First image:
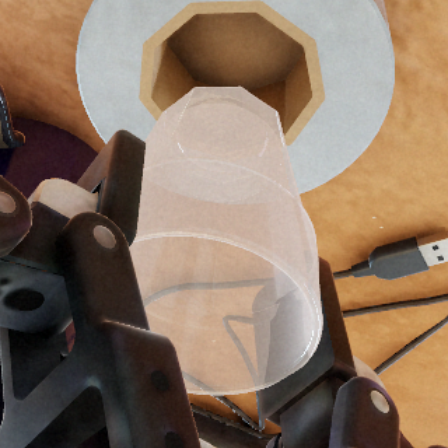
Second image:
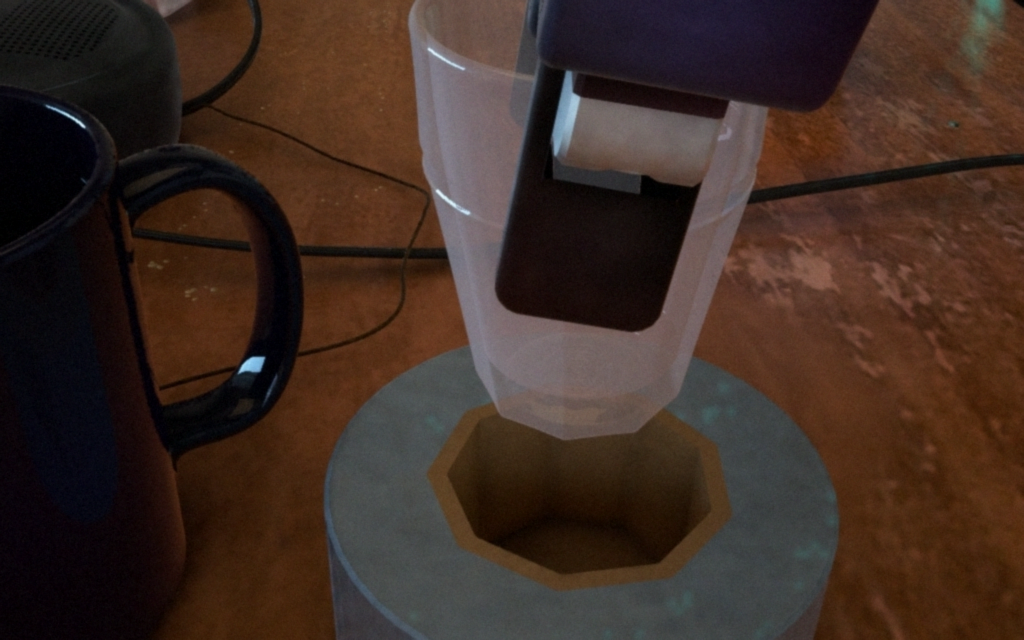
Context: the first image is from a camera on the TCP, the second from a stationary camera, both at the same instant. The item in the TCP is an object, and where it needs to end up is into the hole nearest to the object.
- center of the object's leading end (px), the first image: (221, 135)
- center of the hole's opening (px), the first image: (229, 84)
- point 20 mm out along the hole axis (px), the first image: (223, 122)
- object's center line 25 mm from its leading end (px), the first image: (212, 196)
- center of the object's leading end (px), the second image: (578, 376)
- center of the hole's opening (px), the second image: (580, 476)
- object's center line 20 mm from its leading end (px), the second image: (582, 277)
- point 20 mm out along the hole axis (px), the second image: (586, 389)
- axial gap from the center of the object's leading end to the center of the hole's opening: 23 mm
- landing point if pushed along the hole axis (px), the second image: (571, 479)
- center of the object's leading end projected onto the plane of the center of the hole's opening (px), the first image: (228, 90)

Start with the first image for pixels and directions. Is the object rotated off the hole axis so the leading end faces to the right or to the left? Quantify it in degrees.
0°

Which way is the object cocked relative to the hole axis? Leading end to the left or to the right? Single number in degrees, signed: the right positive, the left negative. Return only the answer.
0

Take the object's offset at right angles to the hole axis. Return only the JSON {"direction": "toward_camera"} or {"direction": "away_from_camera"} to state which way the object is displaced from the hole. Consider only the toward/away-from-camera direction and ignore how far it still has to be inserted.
{"direction": "away_from_camera"}

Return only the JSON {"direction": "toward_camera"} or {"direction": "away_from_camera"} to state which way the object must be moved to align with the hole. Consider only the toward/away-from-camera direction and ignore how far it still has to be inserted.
{"direction": "toward_camera"}

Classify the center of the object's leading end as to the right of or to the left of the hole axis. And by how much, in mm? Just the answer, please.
0 mm

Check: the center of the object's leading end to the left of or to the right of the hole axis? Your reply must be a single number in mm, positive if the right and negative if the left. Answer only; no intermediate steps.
0

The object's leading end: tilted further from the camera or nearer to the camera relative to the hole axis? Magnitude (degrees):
nearer, 2°

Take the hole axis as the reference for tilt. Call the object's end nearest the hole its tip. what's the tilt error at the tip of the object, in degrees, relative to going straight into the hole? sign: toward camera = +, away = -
+2°
